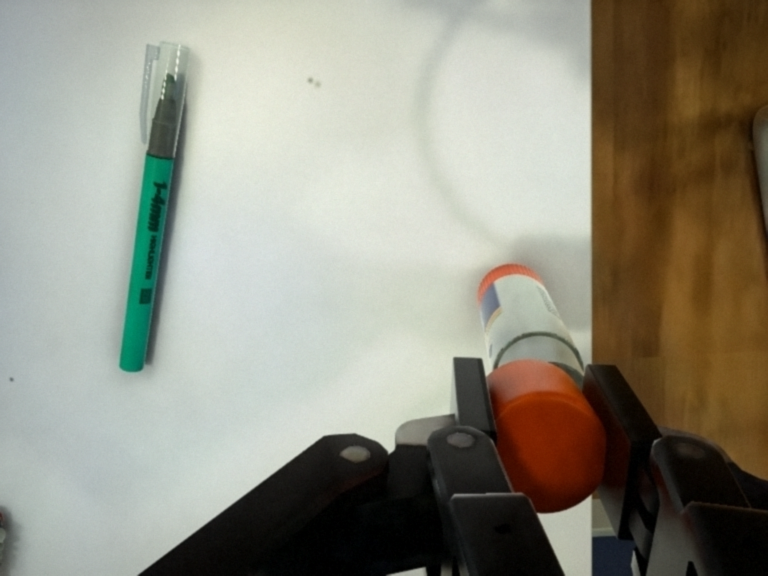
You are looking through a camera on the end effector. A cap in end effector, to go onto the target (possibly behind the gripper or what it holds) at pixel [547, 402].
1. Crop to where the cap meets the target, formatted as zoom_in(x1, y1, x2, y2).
zoom_in(340, 250, 630, 540)
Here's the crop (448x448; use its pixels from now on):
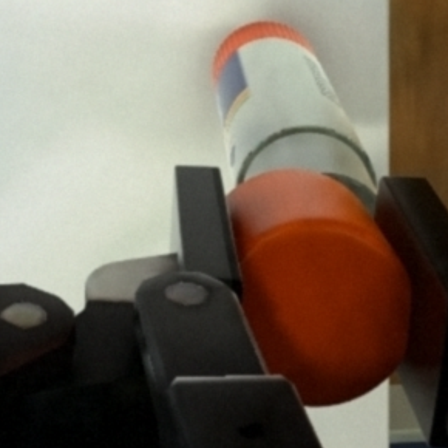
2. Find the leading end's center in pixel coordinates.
[289, 252]
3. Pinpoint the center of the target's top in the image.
[321, 235]
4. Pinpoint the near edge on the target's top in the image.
[302, 175]
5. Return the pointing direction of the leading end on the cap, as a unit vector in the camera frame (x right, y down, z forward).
[0.06, -0.17, 0.98]
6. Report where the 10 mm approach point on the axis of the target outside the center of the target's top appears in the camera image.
[330, 262]
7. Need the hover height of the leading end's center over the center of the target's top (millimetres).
18.5 mm
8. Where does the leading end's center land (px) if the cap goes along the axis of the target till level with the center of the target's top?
[275, 203]
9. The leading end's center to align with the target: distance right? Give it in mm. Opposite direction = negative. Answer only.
5.8
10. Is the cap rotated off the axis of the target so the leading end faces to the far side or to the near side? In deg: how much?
far side, 6.5 degrees
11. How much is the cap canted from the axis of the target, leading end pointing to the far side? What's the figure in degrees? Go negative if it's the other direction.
6.5
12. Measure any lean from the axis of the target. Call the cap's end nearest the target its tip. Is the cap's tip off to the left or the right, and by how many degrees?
The left, 2.9°
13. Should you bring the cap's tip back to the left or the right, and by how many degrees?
The right, 2.9°
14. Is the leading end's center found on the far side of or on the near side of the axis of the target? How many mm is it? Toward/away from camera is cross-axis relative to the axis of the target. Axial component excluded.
near side, 8.2 mm
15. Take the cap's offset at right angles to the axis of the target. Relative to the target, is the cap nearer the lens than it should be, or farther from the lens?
Nearer
